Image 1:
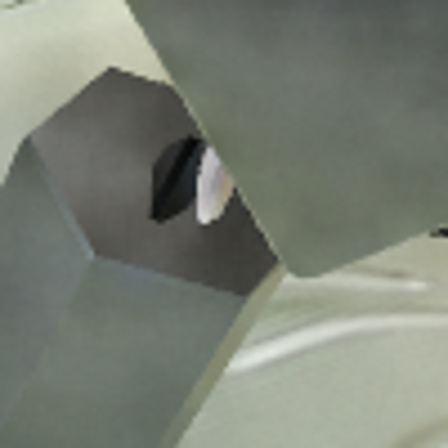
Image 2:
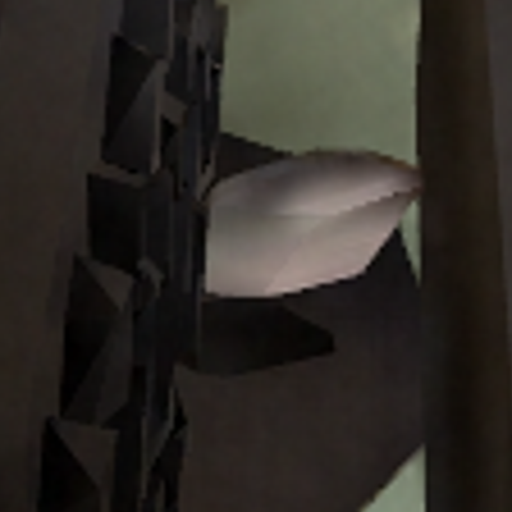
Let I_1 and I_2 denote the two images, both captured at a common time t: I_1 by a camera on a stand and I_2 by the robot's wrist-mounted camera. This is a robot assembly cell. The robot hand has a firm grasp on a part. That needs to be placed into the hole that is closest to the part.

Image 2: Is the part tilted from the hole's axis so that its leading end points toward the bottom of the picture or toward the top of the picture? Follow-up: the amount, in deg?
8° up
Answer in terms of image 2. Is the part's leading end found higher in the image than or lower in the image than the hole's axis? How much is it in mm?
2.3 mm higher
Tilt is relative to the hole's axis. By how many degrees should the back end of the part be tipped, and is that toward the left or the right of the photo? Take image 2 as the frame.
6°, toward the right.
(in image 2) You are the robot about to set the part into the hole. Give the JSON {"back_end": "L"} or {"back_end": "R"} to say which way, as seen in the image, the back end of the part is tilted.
{"back_end": "L"}
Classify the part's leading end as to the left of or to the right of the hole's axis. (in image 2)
right
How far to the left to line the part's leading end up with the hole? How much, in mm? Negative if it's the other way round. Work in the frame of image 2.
1.1
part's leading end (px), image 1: (209, 200)
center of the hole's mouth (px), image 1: (175, 178)
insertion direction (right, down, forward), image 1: [-0.40, 0.61, 0.68]
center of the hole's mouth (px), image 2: (227, 337)
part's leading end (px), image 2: (262, 274)
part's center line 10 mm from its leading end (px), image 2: (300, 218)
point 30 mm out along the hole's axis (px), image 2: (469, 7)
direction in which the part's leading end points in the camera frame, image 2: [-0.16, 0.34, 0.93]
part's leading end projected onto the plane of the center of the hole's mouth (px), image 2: (258, 280)
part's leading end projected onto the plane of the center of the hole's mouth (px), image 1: (204, 208)
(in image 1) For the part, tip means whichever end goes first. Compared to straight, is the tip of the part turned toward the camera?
Yes
